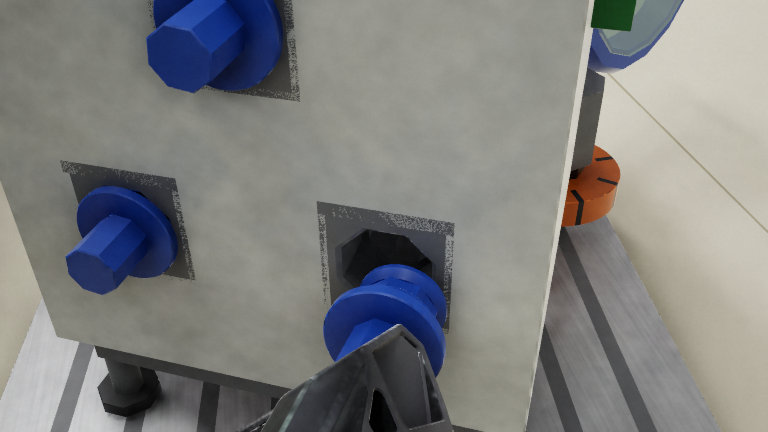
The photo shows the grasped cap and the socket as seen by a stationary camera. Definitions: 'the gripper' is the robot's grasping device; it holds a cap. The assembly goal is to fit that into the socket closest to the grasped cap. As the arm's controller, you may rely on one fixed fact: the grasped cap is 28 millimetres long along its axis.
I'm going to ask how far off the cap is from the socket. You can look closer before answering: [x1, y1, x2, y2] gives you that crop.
[310, 180, 550, 420]
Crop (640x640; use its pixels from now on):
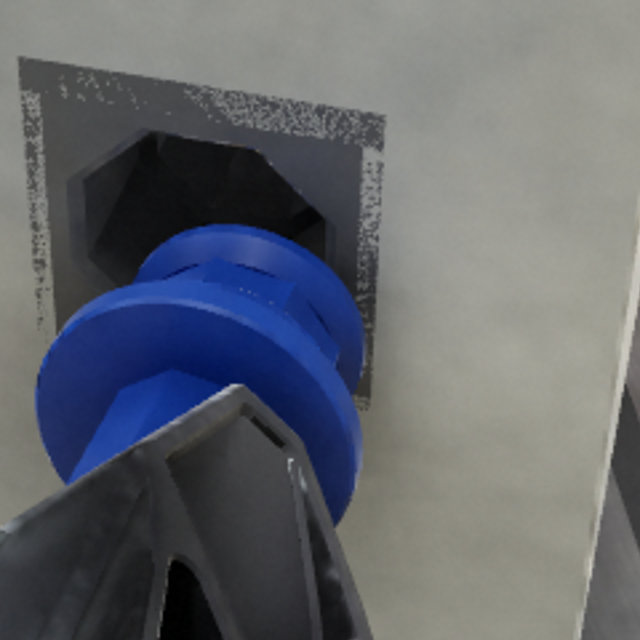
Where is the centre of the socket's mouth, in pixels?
[200, 247]
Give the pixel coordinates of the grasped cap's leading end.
[254, 313]
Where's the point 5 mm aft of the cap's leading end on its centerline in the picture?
[235, 352]
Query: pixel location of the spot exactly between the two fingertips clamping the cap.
[177, 486]
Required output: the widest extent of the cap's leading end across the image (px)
230 px
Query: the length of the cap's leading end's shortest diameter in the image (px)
180 px
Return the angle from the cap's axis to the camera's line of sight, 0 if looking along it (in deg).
39 degrees
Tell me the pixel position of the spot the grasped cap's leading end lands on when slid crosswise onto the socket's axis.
[191, 268]
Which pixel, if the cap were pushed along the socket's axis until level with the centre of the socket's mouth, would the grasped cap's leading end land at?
[263, 292]
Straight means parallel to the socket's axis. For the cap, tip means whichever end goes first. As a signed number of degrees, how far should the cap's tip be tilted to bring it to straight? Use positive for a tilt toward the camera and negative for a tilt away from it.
+5°
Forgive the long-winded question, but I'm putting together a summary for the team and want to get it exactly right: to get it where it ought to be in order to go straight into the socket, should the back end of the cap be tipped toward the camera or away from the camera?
Away
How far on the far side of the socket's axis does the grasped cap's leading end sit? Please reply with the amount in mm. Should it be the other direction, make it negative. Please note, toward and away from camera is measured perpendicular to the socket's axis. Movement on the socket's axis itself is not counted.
1.7
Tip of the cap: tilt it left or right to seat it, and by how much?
Left by 3°
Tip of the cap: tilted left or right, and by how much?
Right by 3°
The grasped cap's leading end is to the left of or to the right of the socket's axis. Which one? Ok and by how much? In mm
Right, 5.6 mm
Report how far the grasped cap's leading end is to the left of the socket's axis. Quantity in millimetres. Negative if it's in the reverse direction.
-5.6
